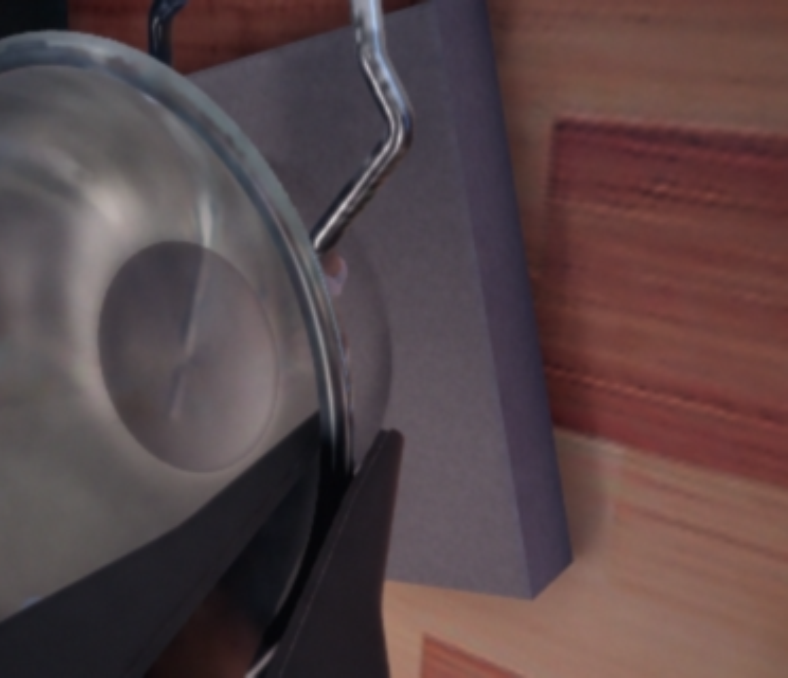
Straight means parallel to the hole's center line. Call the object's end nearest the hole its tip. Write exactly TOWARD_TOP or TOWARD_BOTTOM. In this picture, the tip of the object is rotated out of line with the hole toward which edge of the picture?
TOWARD_BOTTOM

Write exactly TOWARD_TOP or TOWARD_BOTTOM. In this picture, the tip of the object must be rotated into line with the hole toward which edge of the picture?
TOWARD_TOP

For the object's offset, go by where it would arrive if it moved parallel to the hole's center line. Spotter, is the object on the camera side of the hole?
Yes

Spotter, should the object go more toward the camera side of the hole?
No

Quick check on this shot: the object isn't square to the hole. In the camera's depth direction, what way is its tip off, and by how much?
Away from the camera, 5°

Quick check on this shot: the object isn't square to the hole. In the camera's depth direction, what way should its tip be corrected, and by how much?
Toward the camera, 5°

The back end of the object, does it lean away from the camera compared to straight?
No
